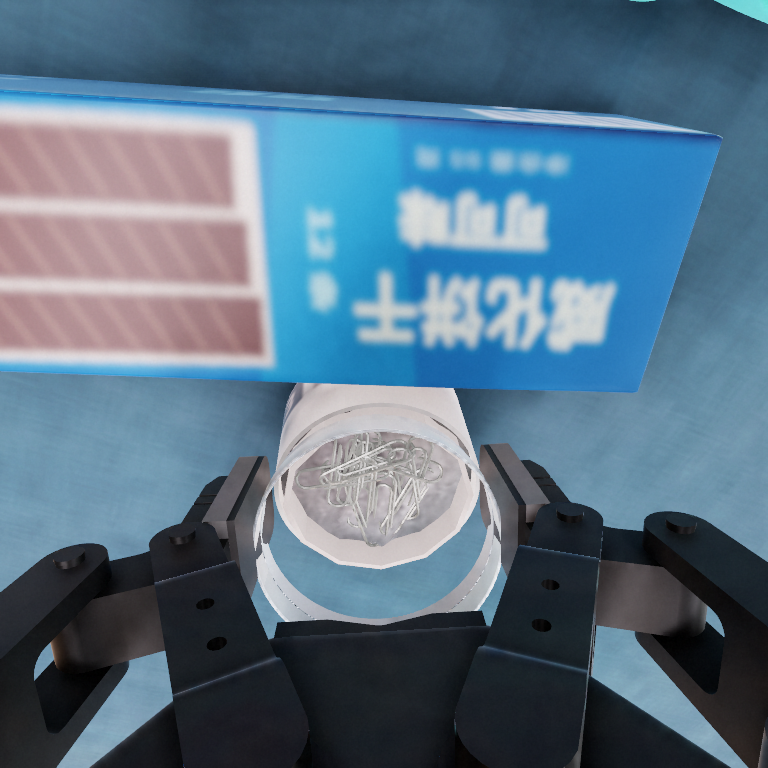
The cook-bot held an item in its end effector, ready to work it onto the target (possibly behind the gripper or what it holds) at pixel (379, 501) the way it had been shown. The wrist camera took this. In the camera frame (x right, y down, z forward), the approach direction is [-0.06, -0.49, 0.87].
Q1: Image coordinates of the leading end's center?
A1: [377, 521]
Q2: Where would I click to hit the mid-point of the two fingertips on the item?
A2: [376, 487]
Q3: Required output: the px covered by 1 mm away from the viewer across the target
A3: 2.9
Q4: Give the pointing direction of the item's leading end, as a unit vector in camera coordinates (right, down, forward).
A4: [-0.04, -0.24, 0.97]
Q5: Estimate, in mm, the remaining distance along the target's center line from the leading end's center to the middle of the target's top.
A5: 7.7 mm
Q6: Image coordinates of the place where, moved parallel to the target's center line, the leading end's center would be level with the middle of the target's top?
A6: [375, 501]
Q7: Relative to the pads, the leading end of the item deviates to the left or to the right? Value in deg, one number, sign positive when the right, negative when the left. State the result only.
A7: -1
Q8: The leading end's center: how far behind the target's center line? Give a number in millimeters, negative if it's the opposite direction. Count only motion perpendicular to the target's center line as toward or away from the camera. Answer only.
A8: -0.1
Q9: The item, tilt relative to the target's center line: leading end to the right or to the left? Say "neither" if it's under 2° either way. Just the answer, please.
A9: neither
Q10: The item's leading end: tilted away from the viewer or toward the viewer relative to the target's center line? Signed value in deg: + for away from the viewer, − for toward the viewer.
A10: 15
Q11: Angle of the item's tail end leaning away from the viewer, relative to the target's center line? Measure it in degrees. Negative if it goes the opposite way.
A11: -15
